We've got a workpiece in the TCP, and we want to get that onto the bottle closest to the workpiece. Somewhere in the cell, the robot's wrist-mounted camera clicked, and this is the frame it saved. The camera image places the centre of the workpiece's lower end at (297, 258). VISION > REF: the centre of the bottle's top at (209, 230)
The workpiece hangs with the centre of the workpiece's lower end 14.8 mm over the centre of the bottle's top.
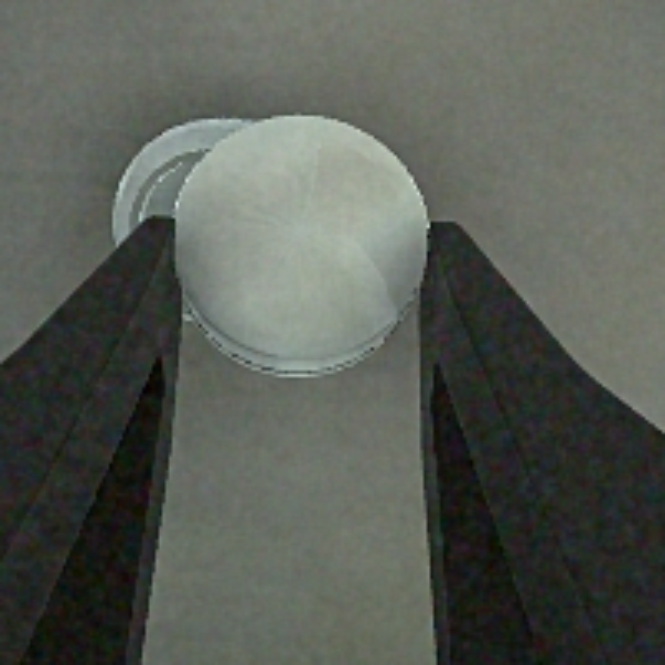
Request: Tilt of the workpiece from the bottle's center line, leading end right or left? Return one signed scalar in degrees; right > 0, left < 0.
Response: -3
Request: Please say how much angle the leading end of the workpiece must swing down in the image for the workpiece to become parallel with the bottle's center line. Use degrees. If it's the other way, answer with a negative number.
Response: -21
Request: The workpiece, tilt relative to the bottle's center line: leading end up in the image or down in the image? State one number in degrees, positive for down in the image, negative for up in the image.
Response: +21
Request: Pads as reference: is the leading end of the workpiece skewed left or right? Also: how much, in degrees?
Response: left, 2°
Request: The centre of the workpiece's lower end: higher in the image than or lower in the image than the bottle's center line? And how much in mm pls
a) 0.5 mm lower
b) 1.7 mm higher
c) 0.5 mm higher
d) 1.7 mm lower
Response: d
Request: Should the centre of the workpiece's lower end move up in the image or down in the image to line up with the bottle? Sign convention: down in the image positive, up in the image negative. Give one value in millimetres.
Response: -1.7
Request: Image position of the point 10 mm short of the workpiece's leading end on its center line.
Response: (300, 237)
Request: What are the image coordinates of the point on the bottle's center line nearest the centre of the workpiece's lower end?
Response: (195, 243)
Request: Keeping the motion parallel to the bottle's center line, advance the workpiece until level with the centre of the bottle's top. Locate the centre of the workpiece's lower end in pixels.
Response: (300, 244)
